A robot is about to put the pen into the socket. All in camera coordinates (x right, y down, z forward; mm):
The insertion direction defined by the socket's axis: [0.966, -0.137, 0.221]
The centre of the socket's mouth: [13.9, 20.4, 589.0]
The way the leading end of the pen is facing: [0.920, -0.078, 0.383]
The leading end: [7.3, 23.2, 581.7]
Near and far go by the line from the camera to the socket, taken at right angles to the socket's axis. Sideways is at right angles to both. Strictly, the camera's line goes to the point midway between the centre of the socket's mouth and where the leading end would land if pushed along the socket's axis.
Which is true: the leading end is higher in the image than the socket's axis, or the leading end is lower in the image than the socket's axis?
Lower
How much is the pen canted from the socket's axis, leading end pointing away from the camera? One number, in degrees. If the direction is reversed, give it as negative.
10
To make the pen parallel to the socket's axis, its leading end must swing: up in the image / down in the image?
Up
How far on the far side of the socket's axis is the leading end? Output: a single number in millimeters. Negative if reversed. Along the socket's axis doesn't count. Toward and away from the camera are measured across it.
-5.5
